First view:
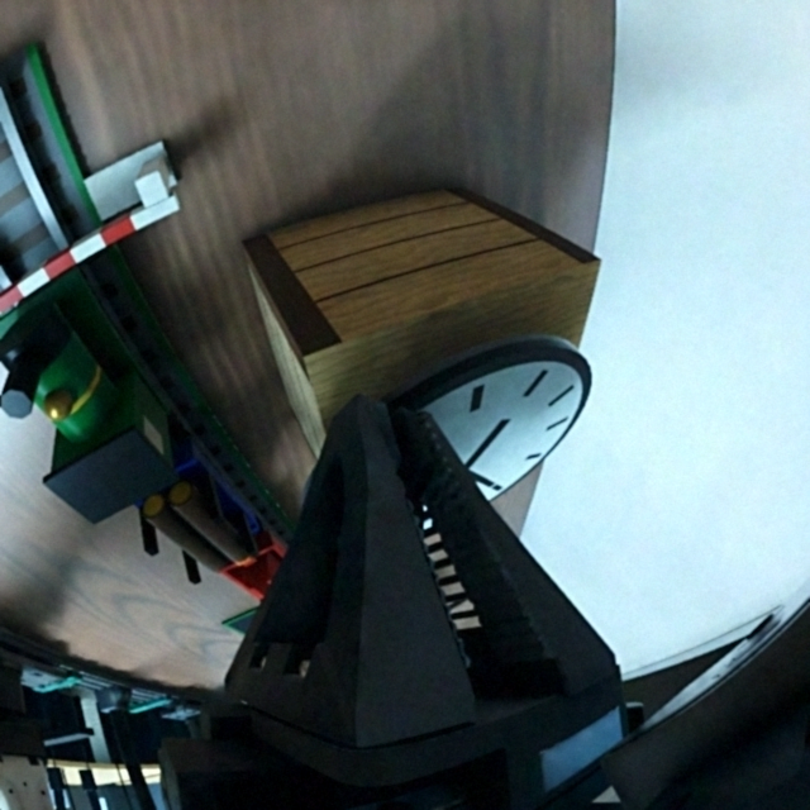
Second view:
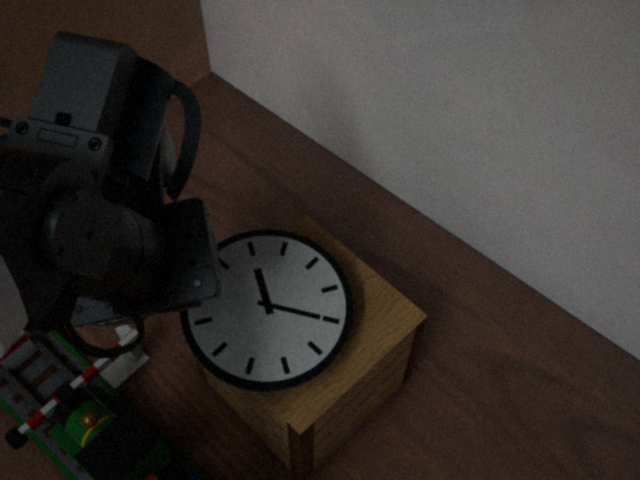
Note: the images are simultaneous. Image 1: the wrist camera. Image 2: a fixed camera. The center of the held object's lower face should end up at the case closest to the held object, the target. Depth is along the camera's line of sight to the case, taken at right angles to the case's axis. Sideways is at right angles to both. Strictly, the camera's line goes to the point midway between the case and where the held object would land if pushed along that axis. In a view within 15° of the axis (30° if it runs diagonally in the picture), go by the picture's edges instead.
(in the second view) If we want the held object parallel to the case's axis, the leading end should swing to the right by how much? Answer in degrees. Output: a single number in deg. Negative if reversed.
+3
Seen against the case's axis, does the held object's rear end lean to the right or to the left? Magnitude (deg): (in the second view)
right, 3 degrees
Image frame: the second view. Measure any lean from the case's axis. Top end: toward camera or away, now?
toward
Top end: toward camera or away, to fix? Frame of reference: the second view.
away
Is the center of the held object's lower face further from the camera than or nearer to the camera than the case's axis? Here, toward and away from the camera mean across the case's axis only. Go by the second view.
nearer
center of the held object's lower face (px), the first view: x=455, y=457
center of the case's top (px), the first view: x=472, y=419
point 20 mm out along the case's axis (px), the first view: x=496, y=446
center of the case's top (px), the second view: x=303, y=313
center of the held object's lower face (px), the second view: x=267, y=308
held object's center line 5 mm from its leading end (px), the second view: x=267, y=305
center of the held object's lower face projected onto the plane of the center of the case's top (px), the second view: x=269, y=322
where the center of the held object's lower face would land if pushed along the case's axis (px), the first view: x=427, y=421
